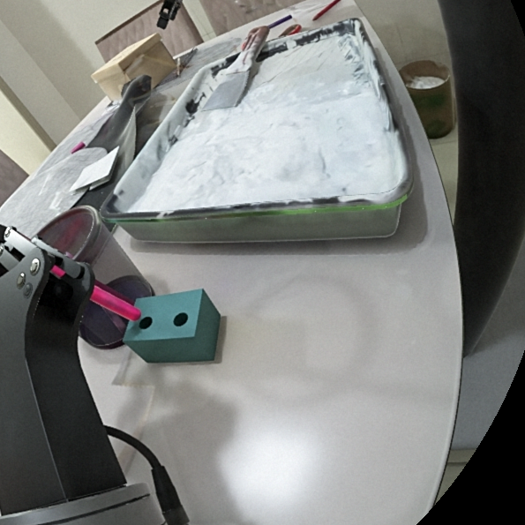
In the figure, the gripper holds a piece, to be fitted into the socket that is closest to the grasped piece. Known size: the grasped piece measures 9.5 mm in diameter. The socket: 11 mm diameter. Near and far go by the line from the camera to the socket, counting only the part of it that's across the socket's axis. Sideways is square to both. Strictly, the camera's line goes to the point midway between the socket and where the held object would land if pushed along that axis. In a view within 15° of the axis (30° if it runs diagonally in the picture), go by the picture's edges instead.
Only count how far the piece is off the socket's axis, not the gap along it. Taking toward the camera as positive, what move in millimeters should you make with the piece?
3.0 mm
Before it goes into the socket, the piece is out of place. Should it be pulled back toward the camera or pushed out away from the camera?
Pulled back
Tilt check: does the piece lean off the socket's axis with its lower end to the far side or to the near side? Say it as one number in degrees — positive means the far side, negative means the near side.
-8
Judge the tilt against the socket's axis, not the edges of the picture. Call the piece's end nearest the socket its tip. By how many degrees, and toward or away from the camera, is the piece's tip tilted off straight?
8 degrees, toward the camera.
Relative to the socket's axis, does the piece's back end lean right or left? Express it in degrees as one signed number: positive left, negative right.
16
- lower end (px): (137,316)
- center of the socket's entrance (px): (145,322)
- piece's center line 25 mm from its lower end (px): (110,302)
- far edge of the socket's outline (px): (142,319)
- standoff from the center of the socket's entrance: 7.4 mm
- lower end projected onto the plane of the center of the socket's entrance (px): (143,321)
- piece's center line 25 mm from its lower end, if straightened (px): (119,296)
